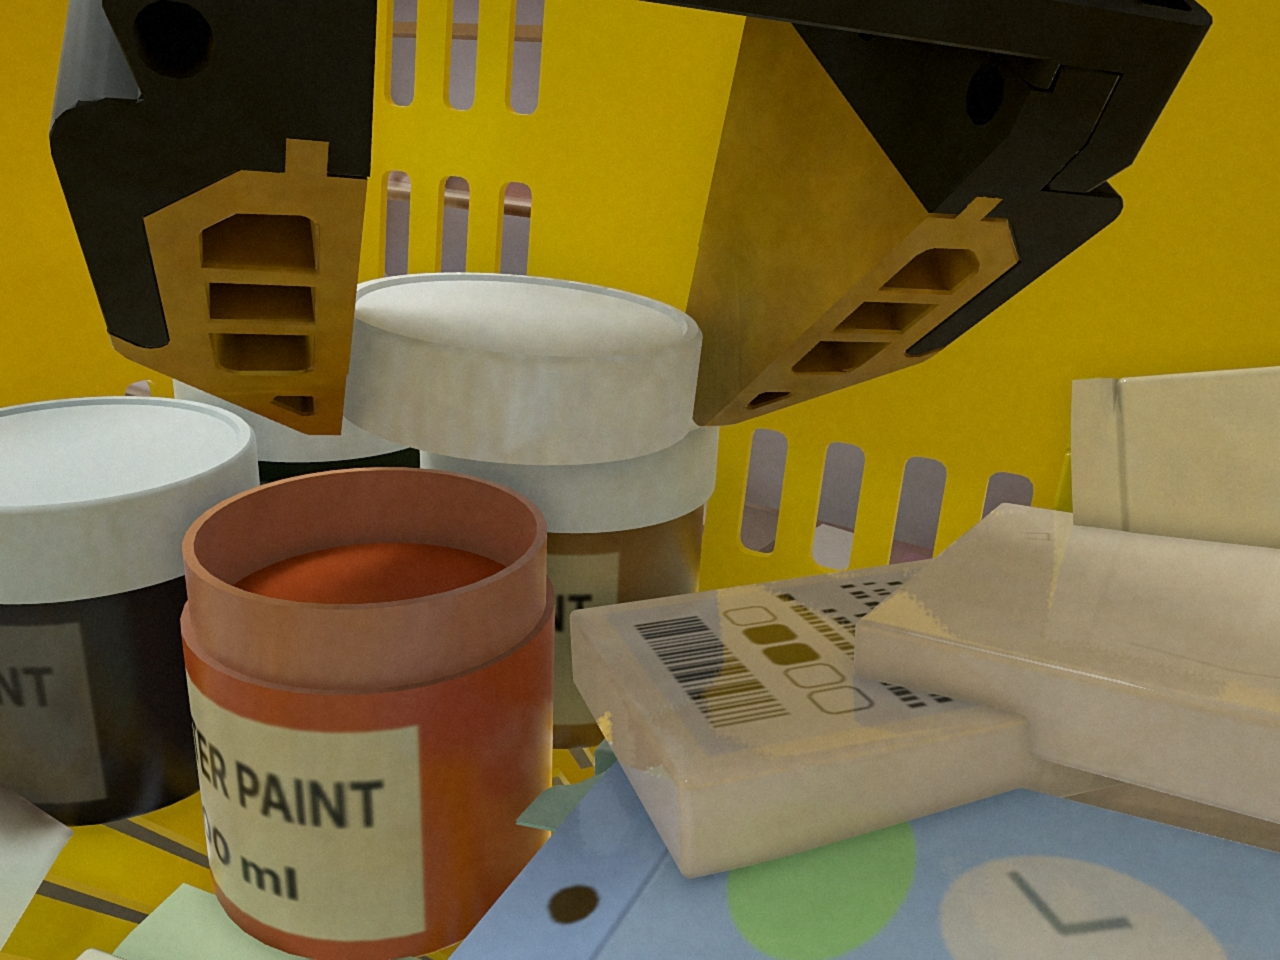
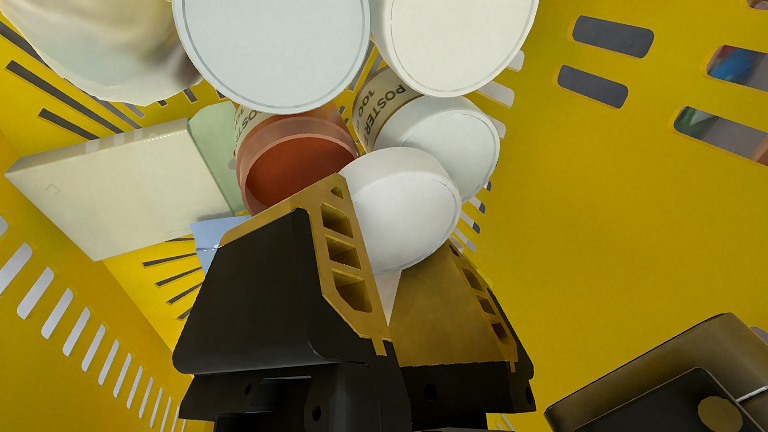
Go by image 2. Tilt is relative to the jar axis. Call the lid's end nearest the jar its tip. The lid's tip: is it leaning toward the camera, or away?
toward
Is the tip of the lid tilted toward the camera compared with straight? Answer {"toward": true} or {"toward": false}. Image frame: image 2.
{"toward": true}
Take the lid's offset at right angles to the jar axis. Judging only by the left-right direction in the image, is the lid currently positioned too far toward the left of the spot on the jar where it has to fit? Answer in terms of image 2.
No
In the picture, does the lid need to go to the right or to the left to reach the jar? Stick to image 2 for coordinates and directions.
It needs to go to the left.
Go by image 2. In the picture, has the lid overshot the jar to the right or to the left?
It has overshot to the right.
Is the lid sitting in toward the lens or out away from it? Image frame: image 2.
out
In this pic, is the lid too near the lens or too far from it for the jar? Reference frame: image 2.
Too far
